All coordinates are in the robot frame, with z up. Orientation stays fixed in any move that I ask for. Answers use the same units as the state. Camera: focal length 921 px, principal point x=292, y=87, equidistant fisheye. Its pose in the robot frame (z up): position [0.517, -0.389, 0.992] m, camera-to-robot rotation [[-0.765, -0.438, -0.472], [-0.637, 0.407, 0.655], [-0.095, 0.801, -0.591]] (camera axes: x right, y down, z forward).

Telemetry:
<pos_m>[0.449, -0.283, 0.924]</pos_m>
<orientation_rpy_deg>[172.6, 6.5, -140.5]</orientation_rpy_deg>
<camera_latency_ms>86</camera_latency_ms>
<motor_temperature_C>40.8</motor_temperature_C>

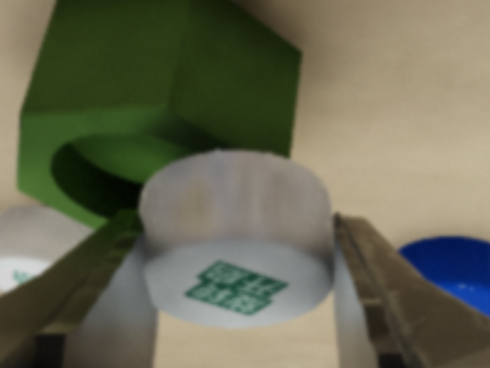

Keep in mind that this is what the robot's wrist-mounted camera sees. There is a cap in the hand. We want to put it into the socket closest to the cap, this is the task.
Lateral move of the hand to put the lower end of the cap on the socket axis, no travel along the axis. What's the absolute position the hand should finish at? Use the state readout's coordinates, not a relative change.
[0.459, -0.270, 0.924]
